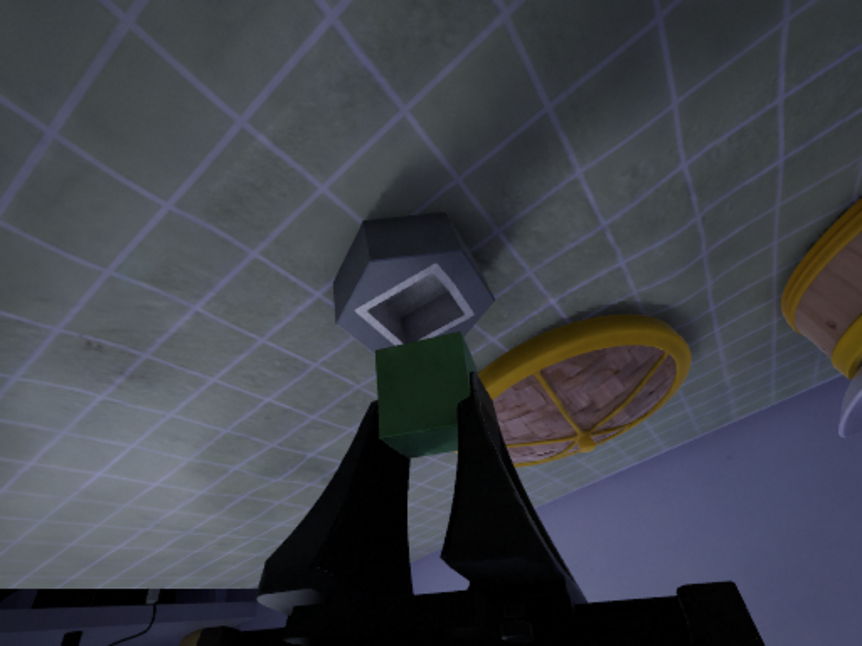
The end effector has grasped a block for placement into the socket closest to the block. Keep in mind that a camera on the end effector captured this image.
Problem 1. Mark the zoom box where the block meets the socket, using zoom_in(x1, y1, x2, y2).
zoom_in(290, 190, 590, 490)
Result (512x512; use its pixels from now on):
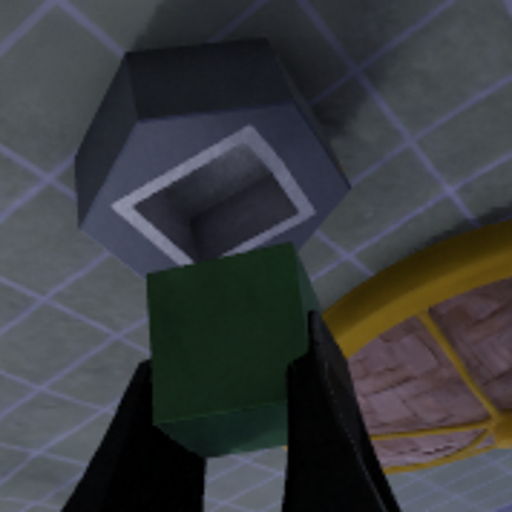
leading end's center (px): (238, 287)
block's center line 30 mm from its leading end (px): (250, 407)
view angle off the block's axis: 63°
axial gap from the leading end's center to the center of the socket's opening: 35.8 mm
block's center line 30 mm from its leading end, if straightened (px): (268, 394)
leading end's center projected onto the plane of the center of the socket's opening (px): (211, 189)
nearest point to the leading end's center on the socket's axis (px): (247, 306)
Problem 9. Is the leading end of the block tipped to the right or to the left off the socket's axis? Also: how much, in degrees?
right, 9°
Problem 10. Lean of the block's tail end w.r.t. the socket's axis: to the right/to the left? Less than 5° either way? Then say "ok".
left
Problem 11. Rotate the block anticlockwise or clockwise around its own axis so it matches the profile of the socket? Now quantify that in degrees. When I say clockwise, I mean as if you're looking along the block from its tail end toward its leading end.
anticlockwise, 11°
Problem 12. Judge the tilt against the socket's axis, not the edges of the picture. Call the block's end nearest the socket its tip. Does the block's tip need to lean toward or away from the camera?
It needs to lean away from the camera.
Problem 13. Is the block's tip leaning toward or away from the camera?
It's leaning toward the camera.
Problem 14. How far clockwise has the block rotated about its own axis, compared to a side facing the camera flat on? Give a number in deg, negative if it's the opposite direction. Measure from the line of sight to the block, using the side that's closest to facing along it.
-14
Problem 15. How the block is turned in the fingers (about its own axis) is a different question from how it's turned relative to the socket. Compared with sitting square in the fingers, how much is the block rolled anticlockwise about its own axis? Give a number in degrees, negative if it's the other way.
-9
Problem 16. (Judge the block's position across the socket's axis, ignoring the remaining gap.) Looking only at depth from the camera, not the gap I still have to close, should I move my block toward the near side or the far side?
Toward the far side.
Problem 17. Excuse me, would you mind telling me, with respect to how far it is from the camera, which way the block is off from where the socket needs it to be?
Too near the camera
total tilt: 13°
